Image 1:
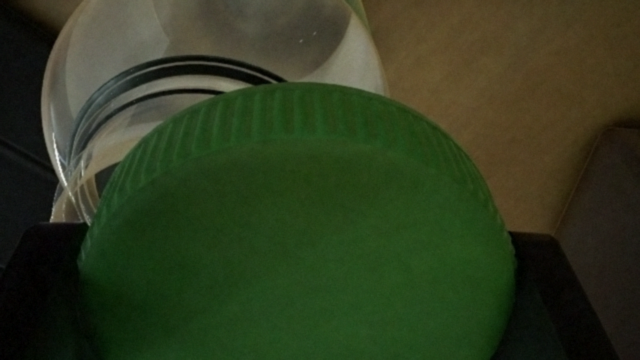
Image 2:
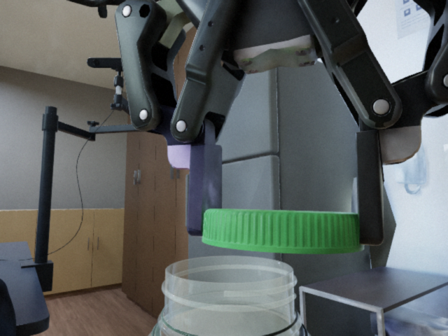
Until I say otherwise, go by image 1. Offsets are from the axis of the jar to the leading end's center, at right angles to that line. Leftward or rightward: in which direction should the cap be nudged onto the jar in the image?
Leftward

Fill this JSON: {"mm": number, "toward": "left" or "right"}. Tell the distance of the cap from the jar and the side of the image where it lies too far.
{"mm": 16.6, "toward": "right"}

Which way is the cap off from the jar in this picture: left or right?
right

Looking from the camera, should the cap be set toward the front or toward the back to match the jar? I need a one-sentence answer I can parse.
It should be set toward the back.

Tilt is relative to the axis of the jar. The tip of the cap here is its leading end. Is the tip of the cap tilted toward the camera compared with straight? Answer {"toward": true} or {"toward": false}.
{"toward": false}

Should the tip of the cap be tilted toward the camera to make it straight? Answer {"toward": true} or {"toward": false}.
{"toward": true}
